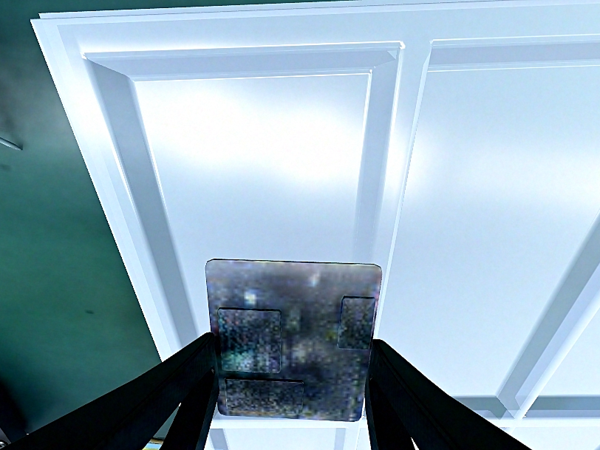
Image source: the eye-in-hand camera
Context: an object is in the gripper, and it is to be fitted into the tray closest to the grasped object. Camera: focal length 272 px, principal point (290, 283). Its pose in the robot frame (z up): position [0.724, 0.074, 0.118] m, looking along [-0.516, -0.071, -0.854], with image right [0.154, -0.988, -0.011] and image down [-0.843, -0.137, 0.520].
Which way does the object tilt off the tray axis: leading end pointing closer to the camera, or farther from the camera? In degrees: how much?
11° farther
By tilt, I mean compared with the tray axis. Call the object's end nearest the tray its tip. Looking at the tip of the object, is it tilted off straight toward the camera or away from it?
Away
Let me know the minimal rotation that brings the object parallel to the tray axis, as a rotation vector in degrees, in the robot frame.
[3, -11, 0]
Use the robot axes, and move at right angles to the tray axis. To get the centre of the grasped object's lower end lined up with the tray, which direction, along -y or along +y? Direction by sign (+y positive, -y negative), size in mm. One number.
12
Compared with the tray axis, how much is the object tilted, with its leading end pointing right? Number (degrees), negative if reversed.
3
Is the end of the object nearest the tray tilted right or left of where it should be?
right
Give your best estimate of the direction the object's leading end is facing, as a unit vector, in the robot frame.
[-0.19, -0.06, -0.98]
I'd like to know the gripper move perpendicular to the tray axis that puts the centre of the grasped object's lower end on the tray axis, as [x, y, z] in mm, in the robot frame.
[-0.1, 11.8, 0.0]
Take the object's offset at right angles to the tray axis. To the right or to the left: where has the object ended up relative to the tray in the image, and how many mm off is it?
To the right, 12 mm
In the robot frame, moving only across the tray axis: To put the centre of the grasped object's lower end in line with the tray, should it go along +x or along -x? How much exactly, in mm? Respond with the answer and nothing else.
0 mm
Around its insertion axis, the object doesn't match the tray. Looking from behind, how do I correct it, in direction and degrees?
Counter-clockwise by 3°
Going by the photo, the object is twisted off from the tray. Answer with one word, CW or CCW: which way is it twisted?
CW
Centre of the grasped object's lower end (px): (290, 347)
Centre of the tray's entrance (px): (264, 305)
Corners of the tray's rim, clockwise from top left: (84, 57), (402, 45), (348, 420), (203, 421)
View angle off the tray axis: 36°
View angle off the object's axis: 33°
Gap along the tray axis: 24 mm
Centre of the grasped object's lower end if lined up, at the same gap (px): (258, 344)
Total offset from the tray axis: 12 mm
